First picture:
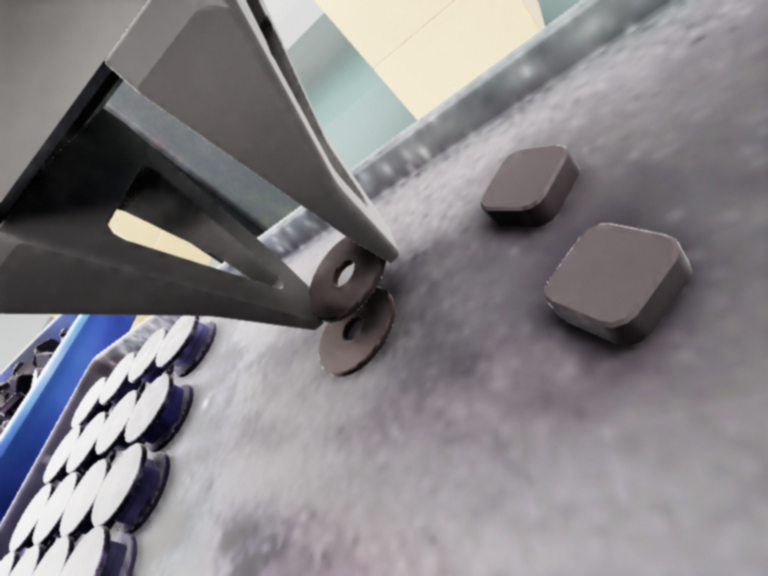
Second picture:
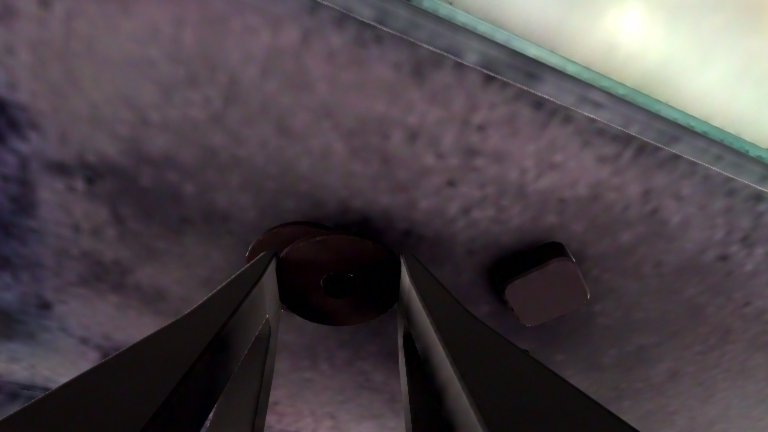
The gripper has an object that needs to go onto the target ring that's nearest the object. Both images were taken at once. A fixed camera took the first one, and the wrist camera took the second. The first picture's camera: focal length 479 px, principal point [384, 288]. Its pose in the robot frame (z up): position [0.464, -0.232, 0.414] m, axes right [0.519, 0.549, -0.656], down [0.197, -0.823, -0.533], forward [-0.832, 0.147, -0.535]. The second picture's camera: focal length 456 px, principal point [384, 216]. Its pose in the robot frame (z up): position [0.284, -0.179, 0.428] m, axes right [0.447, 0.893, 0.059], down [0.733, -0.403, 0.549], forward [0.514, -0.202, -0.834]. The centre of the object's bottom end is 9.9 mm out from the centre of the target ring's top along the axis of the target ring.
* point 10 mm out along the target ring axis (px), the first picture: [328, 310]
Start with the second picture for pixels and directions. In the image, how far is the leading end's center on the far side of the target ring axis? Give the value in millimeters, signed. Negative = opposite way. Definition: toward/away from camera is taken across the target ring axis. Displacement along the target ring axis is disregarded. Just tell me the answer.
-7.8
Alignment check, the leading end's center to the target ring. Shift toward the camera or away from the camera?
away
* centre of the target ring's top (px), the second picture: [304, 273]
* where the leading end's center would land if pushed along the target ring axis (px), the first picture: [371, 295]
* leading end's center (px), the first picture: [348, 276]
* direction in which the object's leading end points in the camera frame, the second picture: [-0.04, -0.63, 0.78]
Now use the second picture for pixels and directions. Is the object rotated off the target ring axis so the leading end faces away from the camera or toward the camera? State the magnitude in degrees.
toward, 5.5°
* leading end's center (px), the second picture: [339, 278]
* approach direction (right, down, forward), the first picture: [0.66, 0.53, 0.54]
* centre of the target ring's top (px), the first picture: [352, 328]
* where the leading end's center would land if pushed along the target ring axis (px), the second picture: [340, 251]
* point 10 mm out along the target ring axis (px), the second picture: [300, 301]
